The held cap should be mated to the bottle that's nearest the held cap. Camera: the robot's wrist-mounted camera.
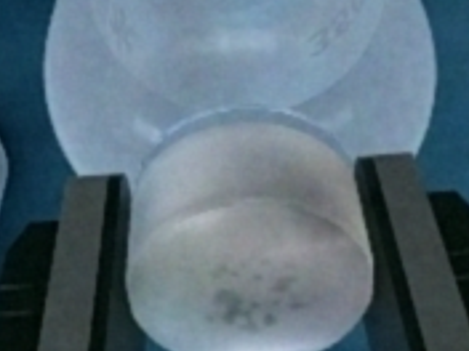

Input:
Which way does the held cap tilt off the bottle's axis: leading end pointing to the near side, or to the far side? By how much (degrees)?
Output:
near side, 1 degree
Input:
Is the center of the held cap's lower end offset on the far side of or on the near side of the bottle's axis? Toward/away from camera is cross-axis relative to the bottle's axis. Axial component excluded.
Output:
near side
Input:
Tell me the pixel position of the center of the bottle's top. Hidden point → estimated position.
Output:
(248, 202)
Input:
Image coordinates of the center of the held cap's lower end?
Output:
(246, 213)
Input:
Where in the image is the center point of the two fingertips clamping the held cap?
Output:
(248, 251)
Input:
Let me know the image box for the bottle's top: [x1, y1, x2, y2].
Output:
[133, 107, 360, 280]
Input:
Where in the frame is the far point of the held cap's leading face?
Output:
(249, 289)
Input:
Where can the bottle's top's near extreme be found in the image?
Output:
(244, 107)
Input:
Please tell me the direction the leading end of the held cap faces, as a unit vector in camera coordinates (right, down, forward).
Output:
[-0.09, -0.72, 0.69]
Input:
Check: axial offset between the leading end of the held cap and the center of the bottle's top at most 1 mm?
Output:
no
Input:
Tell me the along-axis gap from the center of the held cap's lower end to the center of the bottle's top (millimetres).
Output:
5 mm
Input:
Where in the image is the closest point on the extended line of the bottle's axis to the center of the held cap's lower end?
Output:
(249, 224)
